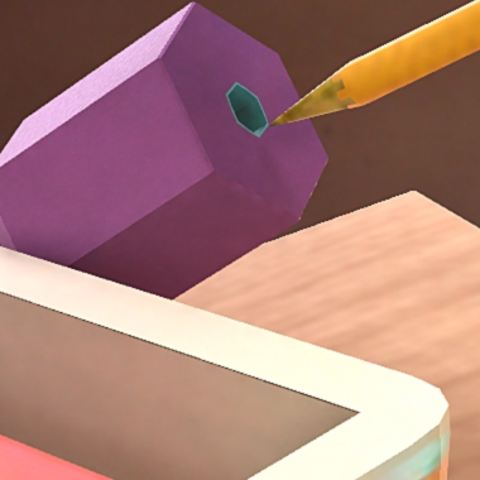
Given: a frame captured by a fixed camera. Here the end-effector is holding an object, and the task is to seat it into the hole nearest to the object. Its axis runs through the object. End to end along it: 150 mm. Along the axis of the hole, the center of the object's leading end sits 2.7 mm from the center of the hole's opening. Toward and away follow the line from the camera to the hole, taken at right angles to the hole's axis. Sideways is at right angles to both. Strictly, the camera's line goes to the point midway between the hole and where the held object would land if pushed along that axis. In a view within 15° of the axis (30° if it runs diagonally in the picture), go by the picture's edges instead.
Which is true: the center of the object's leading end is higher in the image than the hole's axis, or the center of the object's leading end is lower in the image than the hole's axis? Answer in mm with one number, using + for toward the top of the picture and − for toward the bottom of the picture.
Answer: -4.7

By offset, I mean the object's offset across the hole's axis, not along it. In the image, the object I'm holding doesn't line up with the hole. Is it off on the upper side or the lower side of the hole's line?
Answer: lower

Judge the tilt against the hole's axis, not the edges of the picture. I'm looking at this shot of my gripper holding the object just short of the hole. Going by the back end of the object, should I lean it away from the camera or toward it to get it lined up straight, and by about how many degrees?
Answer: Toward the camera, 6°

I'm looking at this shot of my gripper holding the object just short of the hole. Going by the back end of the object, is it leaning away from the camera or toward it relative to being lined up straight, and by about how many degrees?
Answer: Away from the camera, 6°

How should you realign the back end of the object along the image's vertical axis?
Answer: Tilt it up
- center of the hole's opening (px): (247, 109)
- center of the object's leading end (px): (270, 125)
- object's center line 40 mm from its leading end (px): (455, 35)
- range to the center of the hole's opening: 46.9 cm
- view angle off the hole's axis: 60 degrees
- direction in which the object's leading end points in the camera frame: [-0.85, 0.36, 0.39]
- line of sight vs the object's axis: 66 degrees
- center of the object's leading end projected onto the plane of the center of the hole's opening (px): (259, 132)
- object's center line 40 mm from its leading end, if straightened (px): (435, 17)
